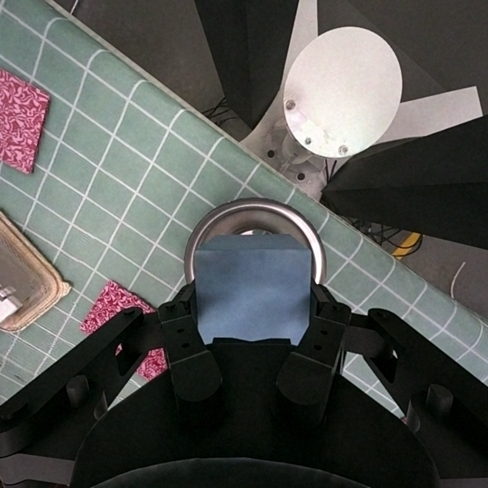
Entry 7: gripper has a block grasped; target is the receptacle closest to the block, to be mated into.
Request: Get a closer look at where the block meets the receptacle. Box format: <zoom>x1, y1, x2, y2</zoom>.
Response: <zoom>100, 140, 370, 410</zoom>
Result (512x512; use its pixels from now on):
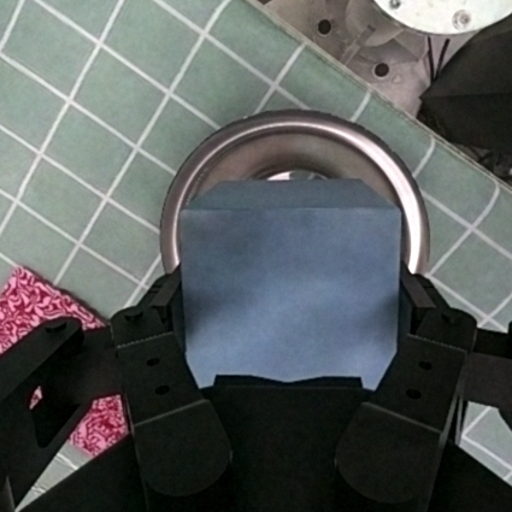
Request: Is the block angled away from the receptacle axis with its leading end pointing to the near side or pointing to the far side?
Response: Far side
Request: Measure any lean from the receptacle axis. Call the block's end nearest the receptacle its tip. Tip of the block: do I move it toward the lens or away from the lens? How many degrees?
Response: Toward the lens, 3°
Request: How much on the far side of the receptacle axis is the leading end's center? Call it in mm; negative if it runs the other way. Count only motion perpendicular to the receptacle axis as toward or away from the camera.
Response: -0.1
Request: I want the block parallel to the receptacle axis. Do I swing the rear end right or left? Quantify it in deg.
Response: Left, 1 degree
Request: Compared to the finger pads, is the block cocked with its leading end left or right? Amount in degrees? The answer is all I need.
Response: 0 degrees
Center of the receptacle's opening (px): (292, 247)
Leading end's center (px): (291, 251)
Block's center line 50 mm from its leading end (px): (290, 294)
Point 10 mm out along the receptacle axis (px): (292, 255)
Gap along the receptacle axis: 5.9 mm
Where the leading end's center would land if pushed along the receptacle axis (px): (291, 247)
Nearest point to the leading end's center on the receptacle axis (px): (292, 252)
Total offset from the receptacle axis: 0.6 mm
